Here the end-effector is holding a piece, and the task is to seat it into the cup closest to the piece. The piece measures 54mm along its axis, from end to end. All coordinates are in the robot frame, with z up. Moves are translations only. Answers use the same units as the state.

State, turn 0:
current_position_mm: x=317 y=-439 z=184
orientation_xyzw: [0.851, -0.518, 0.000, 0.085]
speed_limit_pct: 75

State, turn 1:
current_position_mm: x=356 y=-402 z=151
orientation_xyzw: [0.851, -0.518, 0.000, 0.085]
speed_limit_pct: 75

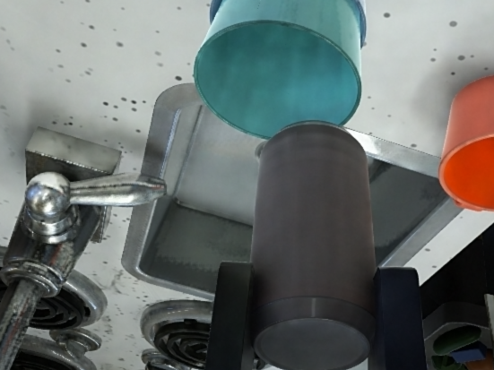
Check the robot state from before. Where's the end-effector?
x=356 y=-402 z=151

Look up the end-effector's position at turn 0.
x=317 y=-439 z=184

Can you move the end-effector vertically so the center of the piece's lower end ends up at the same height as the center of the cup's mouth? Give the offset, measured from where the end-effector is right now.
x=0 y=0 z=-20
